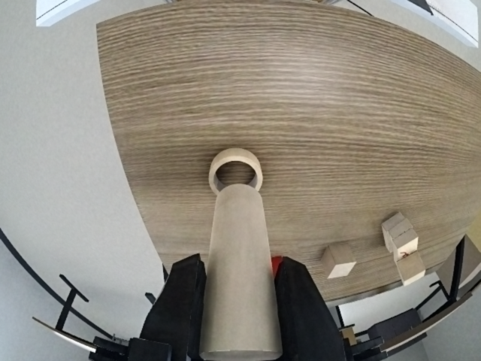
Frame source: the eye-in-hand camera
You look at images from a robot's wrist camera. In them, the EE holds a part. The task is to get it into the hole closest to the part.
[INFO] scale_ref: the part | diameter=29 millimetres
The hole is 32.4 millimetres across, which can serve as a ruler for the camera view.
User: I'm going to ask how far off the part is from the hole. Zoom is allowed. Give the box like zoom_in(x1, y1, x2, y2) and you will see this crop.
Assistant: zoom_in(120, 71, 410, 361)
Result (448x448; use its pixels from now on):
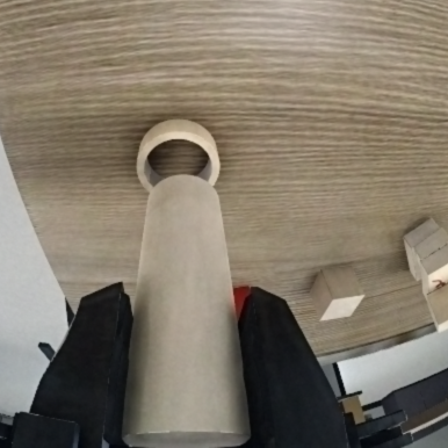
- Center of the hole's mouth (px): [178, 169]
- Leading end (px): [183, 204]
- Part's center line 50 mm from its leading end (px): [184, 307]
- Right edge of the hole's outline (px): [212, 168]
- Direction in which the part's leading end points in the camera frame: [-0.01, -0.51, 0.86]
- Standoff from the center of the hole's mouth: 29.7 mm
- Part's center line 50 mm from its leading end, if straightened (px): [186, 310]
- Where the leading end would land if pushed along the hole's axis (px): [182, 166]
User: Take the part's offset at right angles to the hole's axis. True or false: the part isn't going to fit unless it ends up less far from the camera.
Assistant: False
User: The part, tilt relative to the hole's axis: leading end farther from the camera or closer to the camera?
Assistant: Farther
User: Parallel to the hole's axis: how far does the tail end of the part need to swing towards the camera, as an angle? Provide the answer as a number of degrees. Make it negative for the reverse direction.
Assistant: -2
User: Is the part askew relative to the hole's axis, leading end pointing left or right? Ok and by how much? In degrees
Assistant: Right, 1°
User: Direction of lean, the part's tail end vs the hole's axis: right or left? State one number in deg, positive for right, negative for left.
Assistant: -1
